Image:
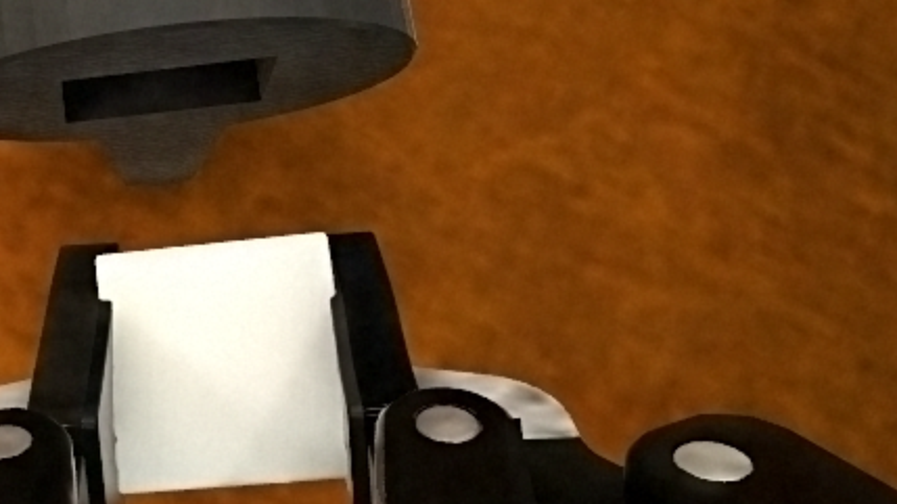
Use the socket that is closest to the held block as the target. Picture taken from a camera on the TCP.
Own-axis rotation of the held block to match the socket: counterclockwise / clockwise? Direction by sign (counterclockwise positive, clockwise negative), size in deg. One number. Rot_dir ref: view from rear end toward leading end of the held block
-5
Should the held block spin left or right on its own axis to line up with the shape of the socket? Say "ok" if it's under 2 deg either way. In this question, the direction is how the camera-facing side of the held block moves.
Right
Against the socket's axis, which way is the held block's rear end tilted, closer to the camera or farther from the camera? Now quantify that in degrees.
Closer, 1 deg
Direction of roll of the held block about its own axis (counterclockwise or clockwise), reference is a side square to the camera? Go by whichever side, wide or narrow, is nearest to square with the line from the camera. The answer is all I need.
Counterclockwise
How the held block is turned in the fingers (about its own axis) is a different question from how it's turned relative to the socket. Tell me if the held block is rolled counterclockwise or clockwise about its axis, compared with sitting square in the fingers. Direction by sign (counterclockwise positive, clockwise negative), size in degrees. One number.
0
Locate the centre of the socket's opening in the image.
[163, 92]
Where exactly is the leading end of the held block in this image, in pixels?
[214, 254]
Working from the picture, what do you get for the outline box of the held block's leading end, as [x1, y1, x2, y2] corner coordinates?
[94, 231, 326, 273]
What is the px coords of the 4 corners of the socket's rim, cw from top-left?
[52, 82], [278, 55], [261, 100], [66, 123]
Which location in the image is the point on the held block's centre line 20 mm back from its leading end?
[237, 437]
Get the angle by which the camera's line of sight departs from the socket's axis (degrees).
78 deg
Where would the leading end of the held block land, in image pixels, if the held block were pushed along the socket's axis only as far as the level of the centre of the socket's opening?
[191, 83]
